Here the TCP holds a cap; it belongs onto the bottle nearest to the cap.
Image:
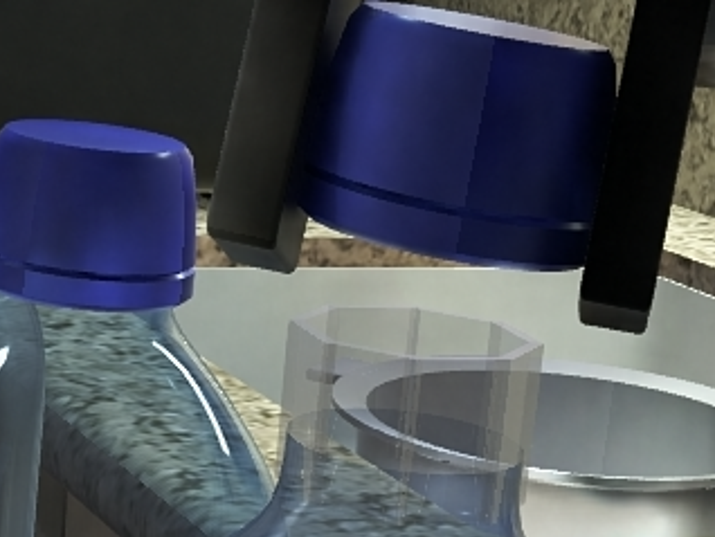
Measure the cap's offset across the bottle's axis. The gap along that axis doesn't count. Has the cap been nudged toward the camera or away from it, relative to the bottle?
Away from it
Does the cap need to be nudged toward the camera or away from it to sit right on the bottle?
Toward it
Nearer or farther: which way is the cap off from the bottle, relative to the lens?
Farther
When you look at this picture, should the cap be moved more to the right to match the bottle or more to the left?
left
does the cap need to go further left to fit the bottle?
yes
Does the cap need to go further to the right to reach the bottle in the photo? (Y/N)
N
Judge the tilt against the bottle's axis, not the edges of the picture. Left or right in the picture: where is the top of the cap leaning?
Right
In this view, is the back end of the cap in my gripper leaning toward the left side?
No
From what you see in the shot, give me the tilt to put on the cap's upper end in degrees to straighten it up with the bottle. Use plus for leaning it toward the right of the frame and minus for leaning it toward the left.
-5°
